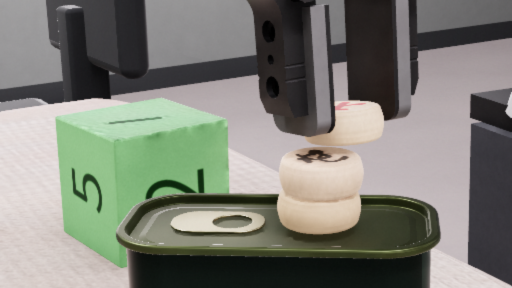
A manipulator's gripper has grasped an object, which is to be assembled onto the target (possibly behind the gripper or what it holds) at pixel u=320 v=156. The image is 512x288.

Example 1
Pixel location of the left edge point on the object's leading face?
(304, 141)
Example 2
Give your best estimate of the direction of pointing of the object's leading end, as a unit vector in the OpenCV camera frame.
[0.07, 0.98, 0.19]
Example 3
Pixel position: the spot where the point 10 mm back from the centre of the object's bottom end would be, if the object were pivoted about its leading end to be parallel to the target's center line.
(343, 107)
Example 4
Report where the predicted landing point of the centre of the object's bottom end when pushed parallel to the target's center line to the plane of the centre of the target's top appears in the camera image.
(343, 144)
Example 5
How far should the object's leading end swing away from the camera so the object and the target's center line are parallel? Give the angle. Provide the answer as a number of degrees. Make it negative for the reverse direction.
4
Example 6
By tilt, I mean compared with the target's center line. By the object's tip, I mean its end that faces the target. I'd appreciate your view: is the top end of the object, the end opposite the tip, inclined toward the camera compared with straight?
No
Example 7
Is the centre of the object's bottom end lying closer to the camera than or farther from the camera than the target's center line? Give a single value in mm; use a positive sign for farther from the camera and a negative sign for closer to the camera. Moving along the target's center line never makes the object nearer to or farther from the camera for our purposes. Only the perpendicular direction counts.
12
